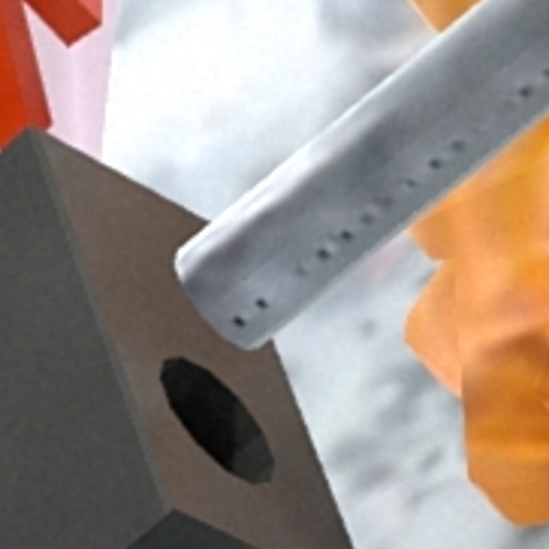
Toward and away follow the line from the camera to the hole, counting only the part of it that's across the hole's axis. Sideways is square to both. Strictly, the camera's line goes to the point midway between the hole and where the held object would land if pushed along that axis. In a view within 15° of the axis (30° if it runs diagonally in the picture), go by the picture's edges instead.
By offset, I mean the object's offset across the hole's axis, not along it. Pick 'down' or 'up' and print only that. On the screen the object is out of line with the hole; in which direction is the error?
up
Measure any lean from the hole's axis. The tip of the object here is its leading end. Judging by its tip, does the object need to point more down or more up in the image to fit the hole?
down
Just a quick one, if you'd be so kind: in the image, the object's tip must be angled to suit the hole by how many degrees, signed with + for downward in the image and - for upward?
+1.8°
